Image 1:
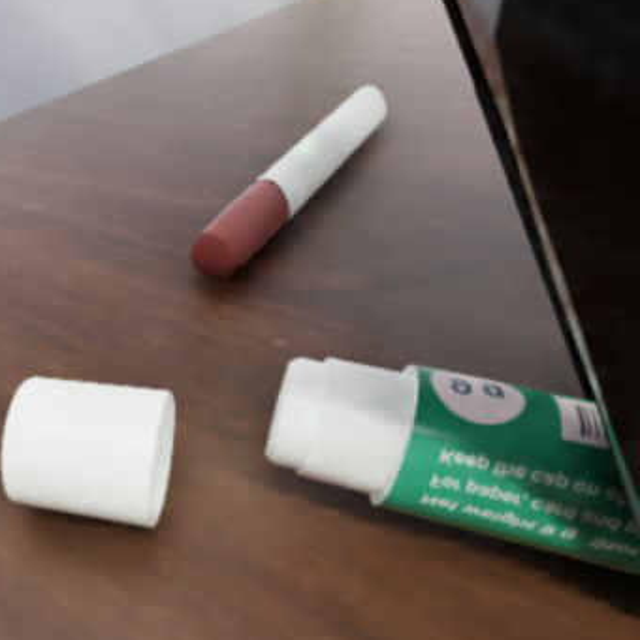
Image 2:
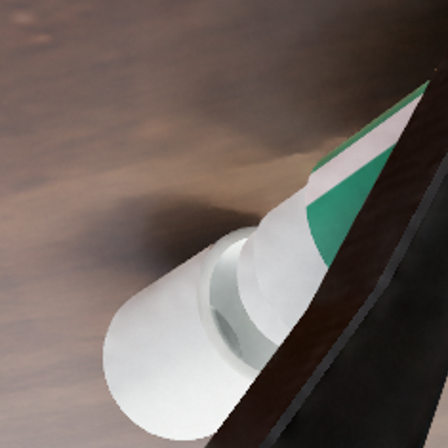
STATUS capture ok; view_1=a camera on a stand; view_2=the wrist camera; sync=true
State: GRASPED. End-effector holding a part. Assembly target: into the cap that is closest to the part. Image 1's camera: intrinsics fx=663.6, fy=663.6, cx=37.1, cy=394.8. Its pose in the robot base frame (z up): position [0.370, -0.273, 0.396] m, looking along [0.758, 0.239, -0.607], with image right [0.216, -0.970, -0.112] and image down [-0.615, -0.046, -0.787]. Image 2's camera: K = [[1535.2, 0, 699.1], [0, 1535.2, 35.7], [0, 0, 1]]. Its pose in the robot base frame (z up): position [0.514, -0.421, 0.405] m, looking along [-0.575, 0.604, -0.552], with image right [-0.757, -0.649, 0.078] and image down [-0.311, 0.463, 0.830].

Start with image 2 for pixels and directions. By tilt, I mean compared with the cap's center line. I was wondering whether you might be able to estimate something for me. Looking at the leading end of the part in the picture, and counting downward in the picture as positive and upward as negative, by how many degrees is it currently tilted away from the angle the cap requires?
+2.6°

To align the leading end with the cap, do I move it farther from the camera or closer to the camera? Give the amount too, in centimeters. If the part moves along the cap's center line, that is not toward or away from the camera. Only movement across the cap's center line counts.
Farther, 0.92 cm

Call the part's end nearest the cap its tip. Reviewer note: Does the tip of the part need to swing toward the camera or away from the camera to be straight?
The tip needs to swing 6.7° away from the camera.

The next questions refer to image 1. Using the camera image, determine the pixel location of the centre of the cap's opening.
(163, 459)

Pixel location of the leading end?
(278, 408)

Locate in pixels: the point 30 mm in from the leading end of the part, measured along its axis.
(525, 466)

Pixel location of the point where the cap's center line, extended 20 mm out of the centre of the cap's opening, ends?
(314, 480)

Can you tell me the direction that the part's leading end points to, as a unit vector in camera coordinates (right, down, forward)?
[-0.93, -0.24, 0.29]

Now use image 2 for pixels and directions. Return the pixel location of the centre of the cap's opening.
(274, 305)

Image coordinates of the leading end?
(291, 293)

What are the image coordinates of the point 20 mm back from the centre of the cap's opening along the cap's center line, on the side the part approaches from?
(381, 242)

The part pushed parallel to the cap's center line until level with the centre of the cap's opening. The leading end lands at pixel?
(214, 338)

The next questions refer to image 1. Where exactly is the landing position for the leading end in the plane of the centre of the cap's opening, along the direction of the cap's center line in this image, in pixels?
(172, 396)

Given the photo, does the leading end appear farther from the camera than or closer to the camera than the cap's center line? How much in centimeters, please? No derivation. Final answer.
Farther, 0.15 cm
